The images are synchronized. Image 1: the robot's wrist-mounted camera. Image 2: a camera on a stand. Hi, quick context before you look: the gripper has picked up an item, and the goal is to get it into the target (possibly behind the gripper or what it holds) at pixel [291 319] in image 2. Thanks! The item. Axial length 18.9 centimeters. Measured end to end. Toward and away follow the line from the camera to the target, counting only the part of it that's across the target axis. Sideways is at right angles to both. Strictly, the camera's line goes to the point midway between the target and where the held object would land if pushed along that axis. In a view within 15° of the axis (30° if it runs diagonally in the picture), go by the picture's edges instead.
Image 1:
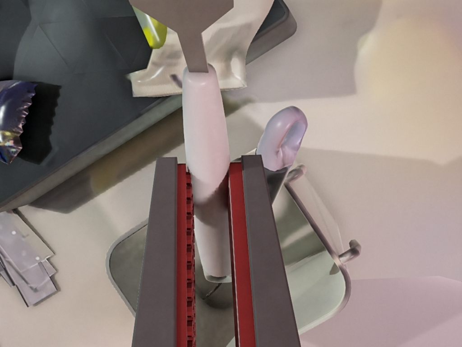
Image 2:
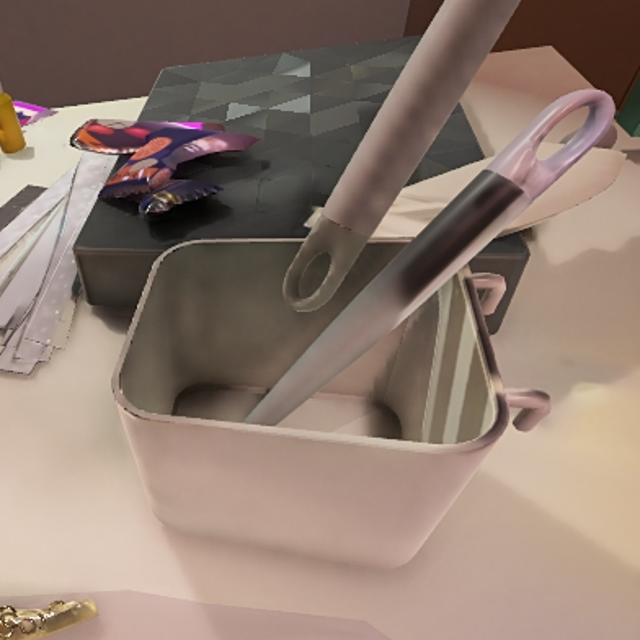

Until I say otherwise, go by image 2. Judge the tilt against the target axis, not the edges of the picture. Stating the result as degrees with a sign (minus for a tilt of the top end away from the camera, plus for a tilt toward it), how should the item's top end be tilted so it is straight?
+27°
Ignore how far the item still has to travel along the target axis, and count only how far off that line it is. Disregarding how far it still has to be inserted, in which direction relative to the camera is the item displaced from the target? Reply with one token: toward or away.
away
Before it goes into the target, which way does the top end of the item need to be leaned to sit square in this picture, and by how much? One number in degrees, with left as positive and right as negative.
24°
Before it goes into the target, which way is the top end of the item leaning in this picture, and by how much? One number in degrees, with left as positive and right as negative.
-24°
